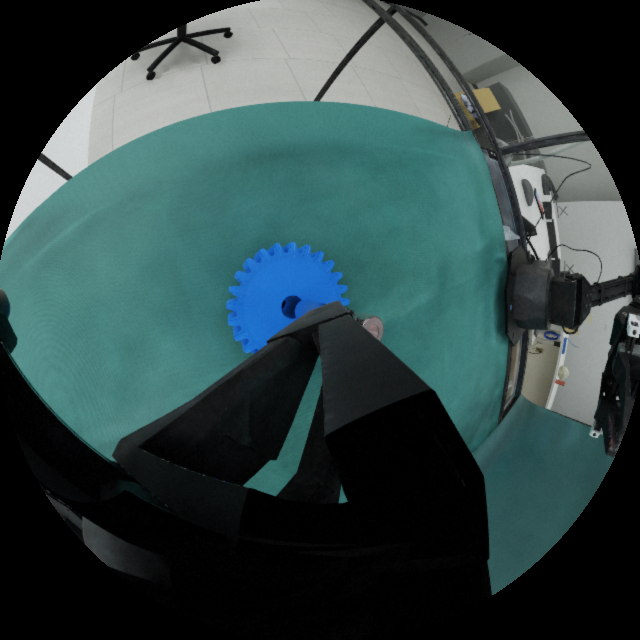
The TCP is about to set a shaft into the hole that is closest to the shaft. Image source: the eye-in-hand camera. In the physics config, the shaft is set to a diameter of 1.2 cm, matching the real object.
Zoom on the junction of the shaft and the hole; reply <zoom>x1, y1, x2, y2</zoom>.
<zoom>240, 260, 340, 360</zoom>
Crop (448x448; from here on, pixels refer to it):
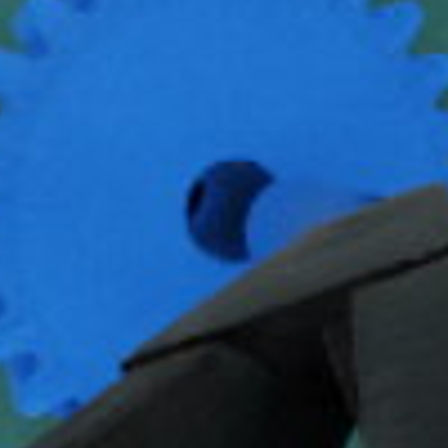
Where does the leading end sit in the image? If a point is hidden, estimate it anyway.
[289, 227]
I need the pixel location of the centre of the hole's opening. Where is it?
[237, 212]
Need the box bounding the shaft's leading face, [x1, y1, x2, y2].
[243, 176, 333, 277]
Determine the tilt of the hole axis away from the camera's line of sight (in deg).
17°
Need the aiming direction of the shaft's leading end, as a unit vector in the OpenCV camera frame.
[-0.53, -0.19, 0.83]
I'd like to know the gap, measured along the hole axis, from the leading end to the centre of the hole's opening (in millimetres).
21.8 mm
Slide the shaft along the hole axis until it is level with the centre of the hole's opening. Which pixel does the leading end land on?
[237, 210]
